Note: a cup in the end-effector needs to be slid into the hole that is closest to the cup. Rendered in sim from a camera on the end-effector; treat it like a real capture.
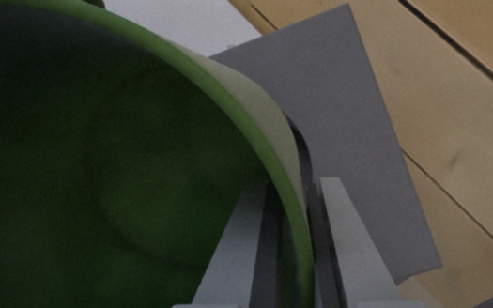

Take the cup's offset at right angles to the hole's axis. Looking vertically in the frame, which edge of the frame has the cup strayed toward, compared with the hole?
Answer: The bottom edge

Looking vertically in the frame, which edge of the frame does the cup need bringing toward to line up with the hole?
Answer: The top edge

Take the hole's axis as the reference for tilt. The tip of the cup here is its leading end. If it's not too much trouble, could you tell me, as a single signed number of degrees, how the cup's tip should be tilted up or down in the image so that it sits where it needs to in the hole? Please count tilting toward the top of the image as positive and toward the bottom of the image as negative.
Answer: -15°

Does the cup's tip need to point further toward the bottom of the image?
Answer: Yes

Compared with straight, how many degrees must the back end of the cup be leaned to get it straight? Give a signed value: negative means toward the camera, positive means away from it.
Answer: +18°

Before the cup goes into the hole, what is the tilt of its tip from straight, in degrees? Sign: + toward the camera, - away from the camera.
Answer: -18°

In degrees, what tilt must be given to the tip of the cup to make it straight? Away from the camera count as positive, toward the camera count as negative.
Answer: -18°
